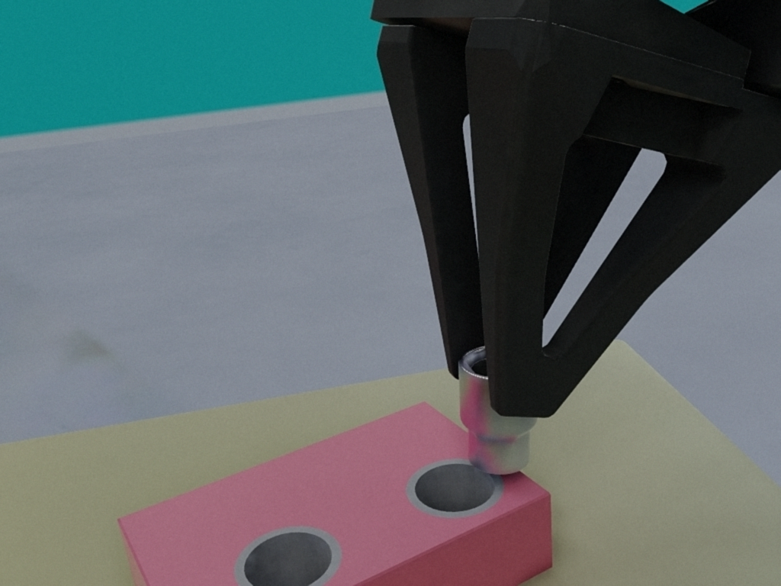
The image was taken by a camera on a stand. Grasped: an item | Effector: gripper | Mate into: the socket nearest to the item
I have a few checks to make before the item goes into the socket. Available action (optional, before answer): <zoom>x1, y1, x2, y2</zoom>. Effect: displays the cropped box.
<zoom>370, 296, 660, 586</zoom>
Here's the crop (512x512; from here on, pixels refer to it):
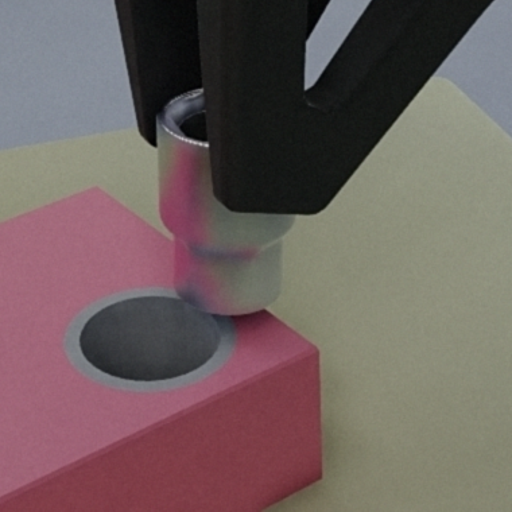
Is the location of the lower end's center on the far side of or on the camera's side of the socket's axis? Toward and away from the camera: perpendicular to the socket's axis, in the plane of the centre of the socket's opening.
Far side
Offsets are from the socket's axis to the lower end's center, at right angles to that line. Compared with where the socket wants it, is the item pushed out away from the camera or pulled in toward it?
Pushed out
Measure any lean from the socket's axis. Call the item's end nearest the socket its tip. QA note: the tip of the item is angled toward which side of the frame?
Left
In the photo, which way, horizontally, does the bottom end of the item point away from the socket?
Left
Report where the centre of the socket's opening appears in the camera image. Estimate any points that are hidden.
(149, 336)
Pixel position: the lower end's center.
(228, 284)
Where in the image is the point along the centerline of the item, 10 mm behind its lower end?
(227, 217)
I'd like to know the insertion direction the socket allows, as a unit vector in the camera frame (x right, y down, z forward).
[0.09, 0.92, 0.38]
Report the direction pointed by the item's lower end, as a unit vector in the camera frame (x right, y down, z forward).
[0.05, 0.93, 0.37]
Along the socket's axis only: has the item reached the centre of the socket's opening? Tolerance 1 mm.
No
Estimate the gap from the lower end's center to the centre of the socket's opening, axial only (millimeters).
3.6 mm
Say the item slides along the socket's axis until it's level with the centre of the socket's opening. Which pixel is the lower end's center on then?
(229, 308)
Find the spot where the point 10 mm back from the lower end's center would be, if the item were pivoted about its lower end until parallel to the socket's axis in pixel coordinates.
(224, 218)
